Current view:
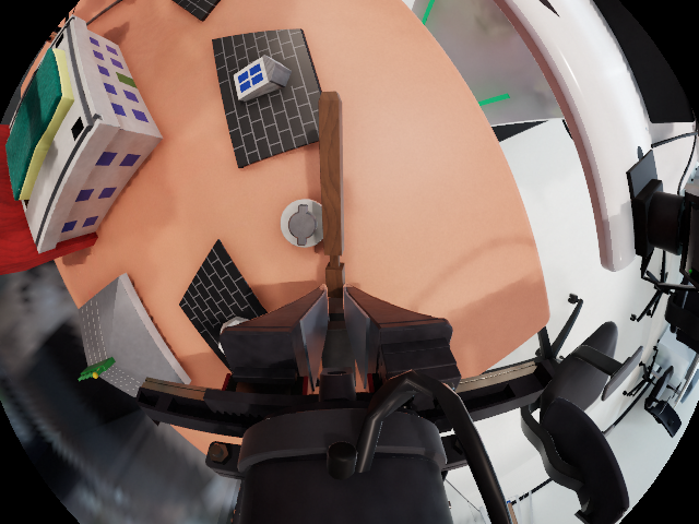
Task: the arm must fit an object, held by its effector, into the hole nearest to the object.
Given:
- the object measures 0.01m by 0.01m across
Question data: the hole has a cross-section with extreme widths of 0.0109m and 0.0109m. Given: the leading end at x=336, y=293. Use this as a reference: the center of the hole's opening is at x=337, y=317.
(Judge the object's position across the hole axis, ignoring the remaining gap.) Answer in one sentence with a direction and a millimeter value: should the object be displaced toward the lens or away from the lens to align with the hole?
It should be displaced 3.4 mm toward the lens.
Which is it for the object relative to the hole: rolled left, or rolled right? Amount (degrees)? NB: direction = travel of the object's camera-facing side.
Hard to tell from this view: somewhere between 35 degrees left and 2 degrees left. A closer look or another angle would help.
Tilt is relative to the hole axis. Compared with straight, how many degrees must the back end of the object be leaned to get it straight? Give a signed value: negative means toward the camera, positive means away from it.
+13°
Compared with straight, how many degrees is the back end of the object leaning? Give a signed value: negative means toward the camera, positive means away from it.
-13°
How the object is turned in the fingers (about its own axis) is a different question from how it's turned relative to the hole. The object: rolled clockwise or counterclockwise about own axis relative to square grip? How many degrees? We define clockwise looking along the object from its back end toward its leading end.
Hard to tell from this view: somewhere between 38 degrees clockwise and 6 degrees clockwise. I'd look again from closer, or from another side.
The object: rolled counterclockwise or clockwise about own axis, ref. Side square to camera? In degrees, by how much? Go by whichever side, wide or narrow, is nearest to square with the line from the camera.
Can't tell exactly from this view: probably between 28 degrees clockwise and 5 degrees counterclockwise. I'd look again from closer, or from another side.
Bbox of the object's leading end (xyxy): [326, 288, 345, 298]
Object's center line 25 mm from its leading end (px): x=334, y=257
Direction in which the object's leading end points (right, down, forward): [0.01, 0.88, 0.47]
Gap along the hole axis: 14.8 mm
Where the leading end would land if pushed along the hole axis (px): x=337, y=314
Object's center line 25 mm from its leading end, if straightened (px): x=334, y=254
